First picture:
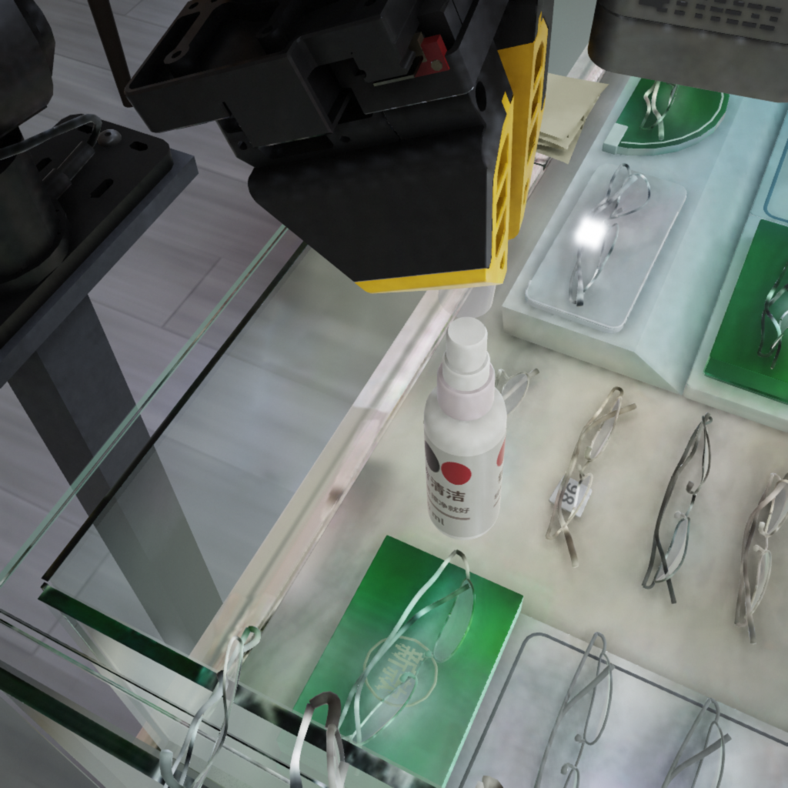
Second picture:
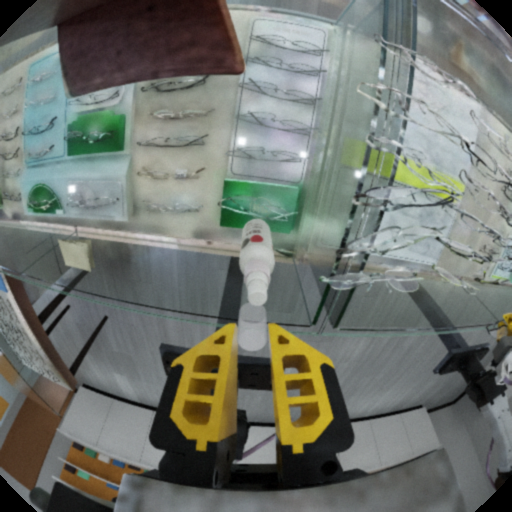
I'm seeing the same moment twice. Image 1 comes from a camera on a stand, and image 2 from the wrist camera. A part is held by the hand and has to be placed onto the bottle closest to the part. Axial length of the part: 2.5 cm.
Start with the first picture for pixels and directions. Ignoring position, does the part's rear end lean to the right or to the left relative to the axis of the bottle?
right
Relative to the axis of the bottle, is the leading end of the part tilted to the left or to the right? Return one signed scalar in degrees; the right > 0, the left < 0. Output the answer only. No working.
-6
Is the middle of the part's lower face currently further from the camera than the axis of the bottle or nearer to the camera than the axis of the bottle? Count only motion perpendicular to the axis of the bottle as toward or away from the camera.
further
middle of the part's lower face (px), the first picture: (465, 297)
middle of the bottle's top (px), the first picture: (466, 330)
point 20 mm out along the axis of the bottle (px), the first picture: (468, 286)
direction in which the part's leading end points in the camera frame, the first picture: [-0.05, 0.56, 0.83]
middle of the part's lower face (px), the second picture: (252, 313)
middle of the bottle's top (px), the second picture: (257, 299)
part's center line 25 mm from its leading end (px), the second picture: (251, 341)
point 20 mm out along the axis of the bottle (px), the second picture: (257, 320)
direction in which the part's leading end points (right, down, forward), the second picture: [0.01, -0.38, 0.92]
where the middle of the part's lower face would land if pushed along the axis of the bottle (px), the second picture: (253, 300)
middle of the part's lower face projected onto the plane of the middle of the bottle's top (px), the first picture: (464, 323)
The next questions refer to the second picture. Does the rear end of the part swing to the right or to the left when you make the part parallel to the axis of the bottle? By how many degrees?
0°
